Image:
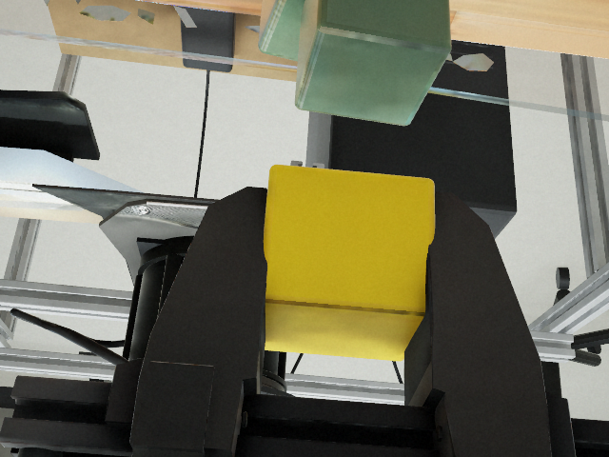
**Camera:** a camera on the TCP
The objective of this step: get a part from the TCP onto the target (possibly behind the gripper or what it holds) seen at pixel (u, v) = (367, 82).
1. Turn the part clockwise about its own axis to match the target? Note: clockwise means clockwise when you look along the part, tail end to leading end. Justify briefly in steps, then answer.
Across its leading end, its midline runs from (268, 199) to (419, 213)
Matched to the target, that would run from (268, 195) to (417, 217)
So it's rolled about 6° counterclockwise
Final answer: Yes
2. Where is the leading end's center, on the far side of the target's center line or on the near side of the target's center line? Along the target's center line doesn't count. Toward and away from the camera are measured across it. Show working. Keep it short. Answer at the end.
Leading end at (344, 206), target at (367, 82)
Gap along the axis ≈ 33.0 mm
Pushed straight on, it lands at (349, 71)
Its miss has a component of 10.8 px to the near side
Scale that way ≈ 2.87 px/mm
Offset = 10.8 / 2.87 = 3.8 mm
Final answer: Near side
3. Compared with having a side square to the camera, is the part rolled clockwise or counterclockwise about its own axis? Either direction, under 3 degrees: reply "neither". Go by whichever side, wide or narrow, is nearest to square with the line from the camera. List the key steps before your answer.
Across its leading end, its midline runs from (268, 199) to (419, 213)
Square to the camera, that would run from (268, 203) to (420, 210)
So it's rolled about 6° clockwise
Final answer: Clockwise
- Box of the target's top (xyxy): [293, 26, 454, 129]
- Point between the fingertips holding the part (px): (344, 223)
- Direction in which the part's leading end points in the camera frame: [0.07, -0.90, 0.44]
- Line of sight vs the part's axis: 62 degrees
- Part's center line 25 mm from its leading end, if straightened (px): (339, 328)
